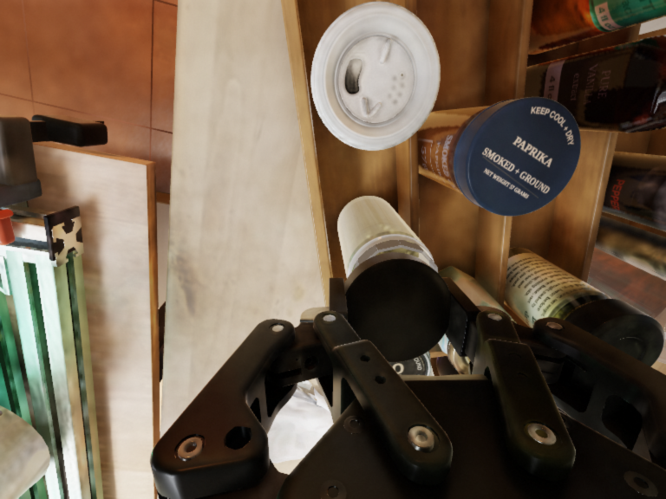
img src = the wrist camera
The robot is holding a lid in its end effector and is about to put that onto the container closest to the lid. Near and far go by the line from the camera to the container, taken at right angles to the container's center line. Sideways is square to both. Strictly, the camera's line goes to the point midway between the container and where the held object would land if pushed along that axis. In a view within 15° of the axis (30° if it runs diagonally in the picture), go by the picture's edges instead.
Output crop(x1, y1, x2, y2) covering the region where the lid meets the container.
crop(300, 190, 490, 380)
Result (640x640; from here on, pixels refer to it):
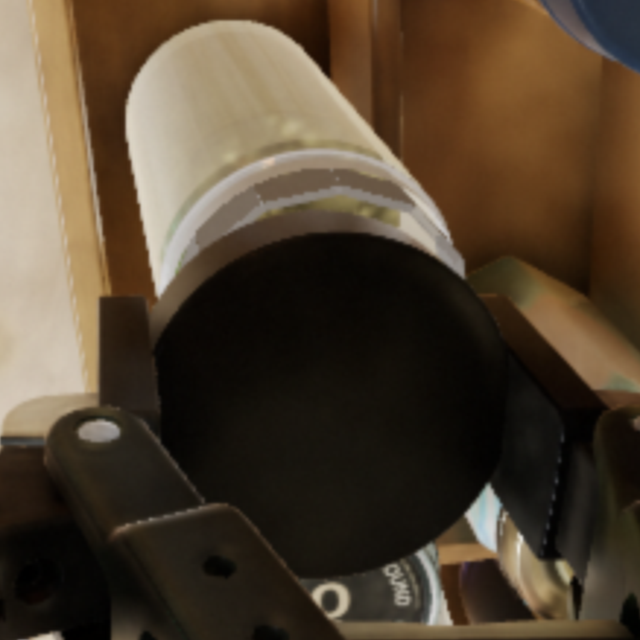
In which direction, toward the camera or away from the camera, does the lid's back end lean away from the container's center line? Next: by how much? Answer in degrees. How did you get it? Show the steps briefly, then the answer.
Leading end at (307, 378)
10 mm back along its center line: (323, 407)
If it were straight, that would be at (323, 417)
The difference has a component of 8.9 px toward the camera
At about 6.15 px/mm, that's 8.9 / 6.15 = 1.4 mm
Its back end leans asin(1.4 / 10) = 8° that way, so its leading end points away from the camera
So: Toward, 8 deg
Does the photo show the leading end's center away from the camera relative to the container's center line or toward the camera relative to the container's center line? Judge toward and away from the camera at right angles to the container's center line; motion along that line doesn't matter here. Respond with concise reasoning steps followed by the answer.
Leading end at (307, 378), container at (323, 323)
Gap along the axis ≈ 7.5 mm
Pushed straight on, it lands at (297, 352)
Its miss has a component of 16.8 px away from the camera
Scale that way ≈ 5.72 px/mm
Offset = 16.8 / 5.72 = 2.9 mm
So: Away
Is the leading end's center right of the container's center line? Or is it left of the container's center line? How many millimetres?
Left, 5.3 mm
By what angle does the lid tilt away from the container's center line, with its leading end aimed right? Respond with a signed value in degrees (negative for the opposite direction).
-3
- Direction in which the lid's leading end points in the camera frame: [-0.04, -0.23, 0.97]
